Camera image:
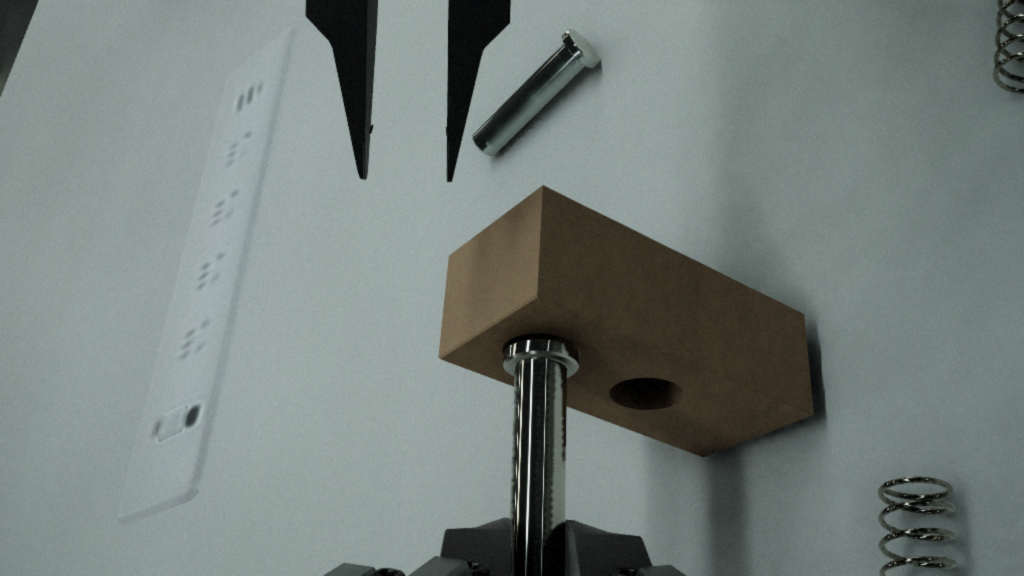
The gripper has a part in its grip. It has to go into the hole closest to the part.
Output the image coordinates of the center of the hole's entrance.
(541, 352)

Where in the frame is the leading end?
(541, 353)

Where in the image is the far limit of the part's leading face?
(540, 368)

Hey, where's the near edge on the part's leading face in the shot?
(541, 337)

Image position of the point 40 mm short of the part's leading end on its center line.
(537, 528)

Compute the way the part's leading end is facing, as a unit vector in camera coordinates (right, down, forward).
[0.03, -0.88, 0.46]

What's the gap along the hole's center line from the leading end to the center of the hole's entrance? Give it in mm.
2.4 mm

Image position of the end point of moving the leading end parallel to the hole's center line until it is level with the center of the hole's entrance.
(541, 344)

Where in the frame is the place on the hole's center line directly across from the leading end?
(540, 361)

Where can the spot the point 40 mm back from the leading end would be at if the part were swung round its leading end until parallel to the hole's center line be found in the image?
(532, 524)

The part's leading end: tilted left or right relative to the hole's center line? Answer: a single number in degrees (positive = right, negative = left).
-1

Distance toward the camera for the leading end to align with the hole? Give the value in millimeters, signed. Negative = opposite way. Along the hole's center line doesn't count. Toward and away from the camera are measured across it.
-3.9

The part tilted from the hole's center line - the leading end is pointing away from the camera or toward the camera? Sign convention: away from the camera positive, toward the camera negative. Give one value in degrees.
-4

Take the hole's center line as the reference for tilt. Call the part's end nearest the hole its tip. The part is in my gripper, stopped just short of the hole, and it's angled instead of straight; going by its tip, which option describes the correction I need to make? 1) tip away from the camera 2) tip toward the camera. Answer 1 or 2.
1
